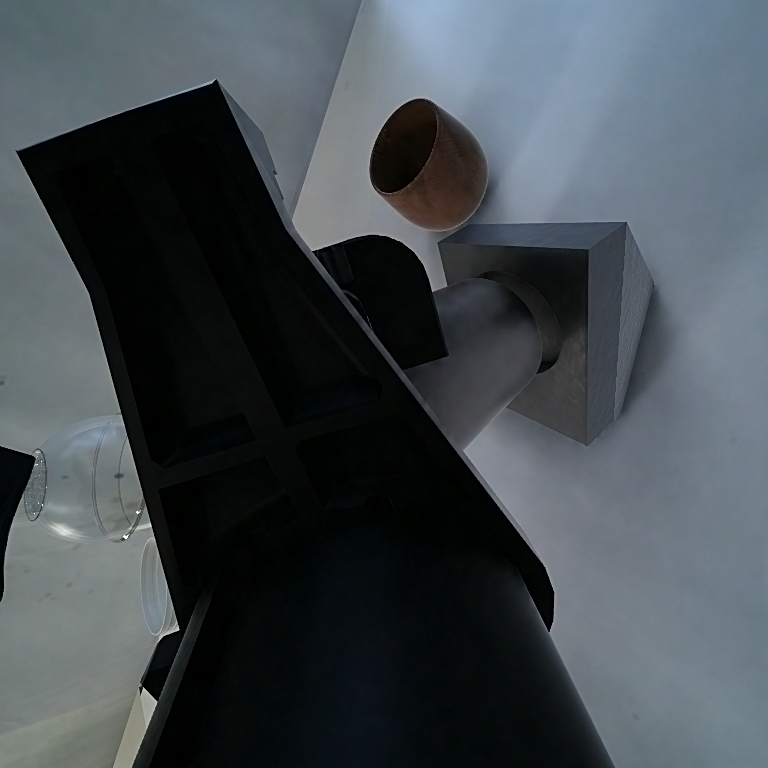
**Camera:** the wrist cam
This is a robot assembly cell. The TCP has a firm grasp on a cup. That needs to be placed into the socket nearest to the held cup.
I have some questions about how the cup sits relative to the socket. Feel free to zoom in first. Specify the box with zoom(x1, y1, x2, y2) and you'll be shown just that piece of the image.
zoom(360, 220, 620, 480)
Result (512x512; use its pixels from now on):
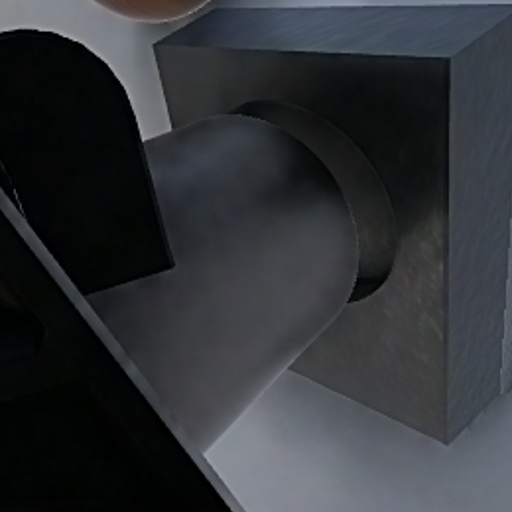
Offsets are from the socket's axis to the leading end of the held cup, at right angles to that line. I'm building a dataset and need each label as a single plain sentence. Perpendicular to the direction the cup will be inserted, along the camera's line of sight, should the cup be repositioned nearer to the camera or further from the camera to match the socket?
It should be repositioned further from the camera.
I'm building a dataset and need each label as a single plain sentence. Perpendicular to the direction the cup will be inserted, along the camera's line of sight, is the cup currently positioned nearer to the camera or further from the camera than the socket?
It is positioned nearer to the camera.
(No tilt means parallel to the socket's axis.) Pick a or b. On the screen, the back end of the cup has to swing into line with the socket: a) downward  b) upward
a
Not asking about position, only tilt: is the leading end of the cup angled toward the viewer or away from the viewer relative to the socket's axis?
away
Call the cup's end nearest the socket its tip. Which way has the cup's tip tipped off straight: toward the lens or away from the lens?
Away from the lens, by 10°.
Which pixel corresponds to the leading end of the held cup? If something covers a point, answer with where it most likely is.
x=249, y=230
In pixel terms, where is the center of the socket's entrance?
x=291, y=208
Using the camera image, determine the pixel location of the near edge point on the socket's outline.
x=364, y=154
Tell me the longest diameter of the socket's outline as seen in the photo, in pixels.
231
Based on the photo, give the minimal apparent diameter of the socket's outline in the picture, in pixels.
156
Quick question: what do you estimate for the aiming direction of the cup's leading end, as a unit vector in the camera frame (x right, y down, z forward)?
[0.75, -0.46, 0.47]
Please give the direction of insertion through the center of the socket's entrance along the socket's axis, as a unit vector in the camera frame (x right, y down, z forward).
[0.78, -0.55, 0.31]
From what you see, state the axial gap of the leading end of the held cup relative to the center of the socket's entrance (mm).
21.6
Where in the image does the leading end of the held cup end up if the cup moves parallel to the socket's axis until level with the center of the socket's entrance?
x=303, y=189
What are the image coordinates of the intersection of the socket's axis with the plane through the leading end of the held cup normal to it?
x=238, y=247
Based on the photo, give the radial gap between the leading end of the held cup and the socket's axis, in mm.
8.8
